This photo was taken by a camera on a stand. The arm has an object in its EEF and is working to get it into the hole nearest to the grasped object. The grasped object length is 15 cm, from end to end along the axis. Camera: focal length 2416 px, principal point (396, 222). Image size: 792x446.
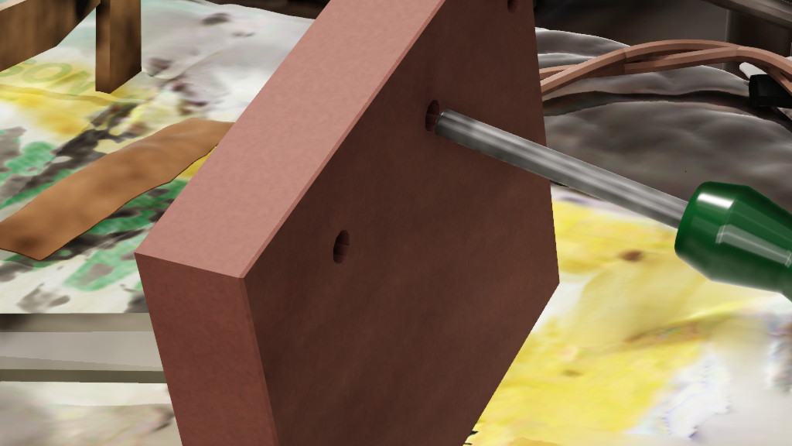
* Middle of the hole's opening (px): (432, 116)
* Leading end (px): (439, 121)
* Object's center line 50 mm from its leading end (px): (693, 220)
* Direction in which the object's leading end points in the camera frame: [-0.89, -0.36, 0.27]
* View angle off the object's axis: 74°
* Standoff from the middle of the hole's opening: 1.3 mm
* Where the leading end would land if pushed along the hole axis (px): (432, 119)
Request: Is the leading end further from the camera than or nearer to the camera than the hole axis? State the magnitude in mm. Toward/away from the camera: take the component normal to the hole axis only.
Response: Further, 0.6 mm
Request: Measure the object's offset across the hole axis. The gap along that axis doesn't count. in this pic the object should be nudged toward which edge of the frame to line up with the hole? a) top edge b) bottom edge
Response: a
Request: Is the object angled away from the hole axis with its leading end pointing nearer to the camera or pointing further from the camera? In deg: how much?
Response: Nearer, 7°
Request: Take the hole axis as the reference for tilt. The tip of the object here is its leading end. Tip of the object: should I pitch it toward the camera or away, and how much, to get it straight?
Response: Away, 7°
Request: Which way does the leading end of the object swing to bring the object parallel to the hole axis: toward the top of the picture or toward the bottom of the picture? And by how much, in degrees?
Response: Down, 9°
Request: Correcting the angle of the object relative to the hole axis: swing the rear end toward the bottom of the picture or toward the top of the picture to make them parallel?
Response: Up
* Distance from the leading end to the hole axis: 0.9 mm
